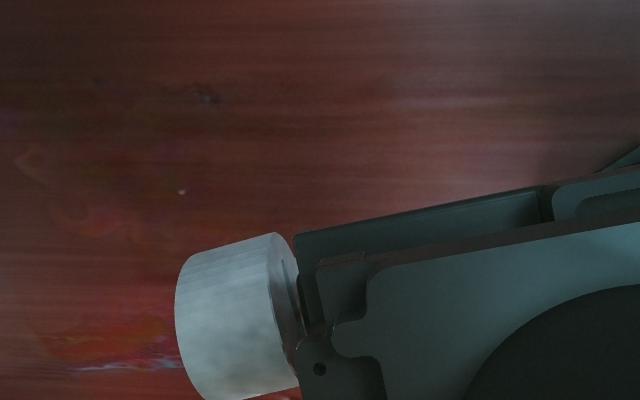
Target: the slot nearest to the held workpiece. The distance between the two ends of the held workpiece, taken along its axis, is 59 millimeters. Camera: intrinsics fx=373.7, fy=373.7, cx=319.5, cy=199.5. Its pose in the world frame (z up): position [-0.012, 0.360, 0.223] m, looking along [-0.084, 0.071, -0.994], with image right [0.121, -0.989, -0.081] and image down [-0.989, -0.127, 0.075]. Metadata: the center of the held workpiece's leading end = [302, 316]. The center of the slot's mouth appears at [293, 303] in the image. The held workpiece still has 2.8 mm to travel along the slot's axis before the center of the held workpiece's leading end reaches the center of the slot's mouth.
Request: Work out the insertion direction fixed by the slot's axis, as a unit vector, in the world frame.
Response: [-0.39, 0.92, 0.00]
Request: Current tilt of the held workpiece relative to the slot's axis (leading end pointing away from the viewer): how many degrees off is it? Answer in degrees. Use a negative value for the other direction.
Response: -9
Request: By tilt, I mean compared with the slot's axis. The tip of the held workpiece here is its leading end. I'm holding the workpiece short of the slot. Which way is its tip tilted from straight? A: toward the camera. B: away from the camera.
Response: A
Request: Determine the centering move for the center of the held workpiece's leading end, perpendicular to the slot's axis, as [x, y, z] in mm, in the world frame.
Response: [5.0, 2.2, -2.5]
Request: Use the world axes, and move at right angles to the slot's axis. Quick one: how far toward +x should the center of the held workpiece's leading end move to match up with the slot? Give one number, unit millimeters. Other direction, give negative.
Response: 5.0
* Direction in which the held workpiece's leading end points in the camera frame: [-0.98, 0.22, -0.04]
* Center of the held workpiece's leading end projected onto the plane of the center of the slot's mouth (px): [296, 317]
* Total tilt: 9°
